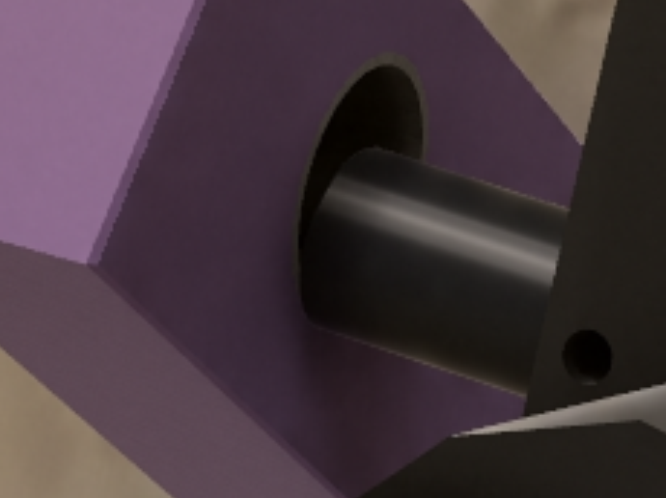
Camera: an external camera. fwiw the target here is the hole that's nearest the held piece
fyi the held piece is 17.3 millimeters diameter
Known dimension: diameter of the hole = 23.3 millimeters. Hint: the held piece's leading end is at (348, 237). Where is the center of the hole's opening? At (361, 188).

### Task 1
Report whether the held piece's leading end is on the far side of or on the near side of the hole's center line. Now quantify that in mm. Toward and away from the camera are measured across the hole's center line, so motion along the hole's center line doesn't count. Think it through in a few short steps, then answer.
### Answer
Leading end at (348, 237), hole at (361, 188)
Gap along the axis ≈ 0.8 mm
Pushed straight in, it lands at (340, 235)
Its miss has a component of 8.1 px to the near side
Scale that way ≈ 4.65 px/mm
Offset = 8.1 / 4.65 = 1.7 mm
Answer: Near side, 1.7 mm

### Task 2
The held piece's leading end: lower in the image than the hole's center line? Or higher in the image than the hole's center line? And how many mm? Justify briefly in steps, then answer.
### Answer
Leading end at (348, 237), hole at (361, 188)
Gap along the axis ≈ 0.8 mm
Pushed straight in, it lands at (340, 235)
Its miss has a component of 50.8 px toward the bottom of the picture
Scale that way ≈ 10.97 px/mm
Offset = 50.8 / 10.97 = 4.6 mm
Answer: Lower, 4.6 mm

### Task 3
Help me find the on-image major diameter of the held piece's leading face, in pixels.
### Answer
190 px

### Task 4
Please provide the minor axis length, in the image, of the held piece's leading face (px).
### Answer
83 px

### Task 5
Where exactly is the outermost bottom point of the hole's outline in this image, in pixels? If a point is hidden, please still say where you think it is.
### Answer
(327, 312)

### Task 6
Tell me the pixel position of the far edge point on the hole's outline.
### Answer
(412, 203)

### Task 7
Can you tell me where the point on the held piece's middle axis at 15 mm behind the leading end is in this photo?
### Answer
(490, 284)

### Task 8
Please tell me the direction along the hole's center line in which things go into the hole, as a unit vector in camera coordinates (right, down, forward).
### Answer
[-0.91, -0.23, 0.36]

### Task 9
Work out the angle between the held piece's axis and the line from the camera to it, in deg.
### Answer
64 degrees

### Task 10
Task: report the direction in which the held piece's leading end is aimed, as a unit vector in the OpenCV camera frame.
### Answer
[-0.89, -0.27, 0.37]
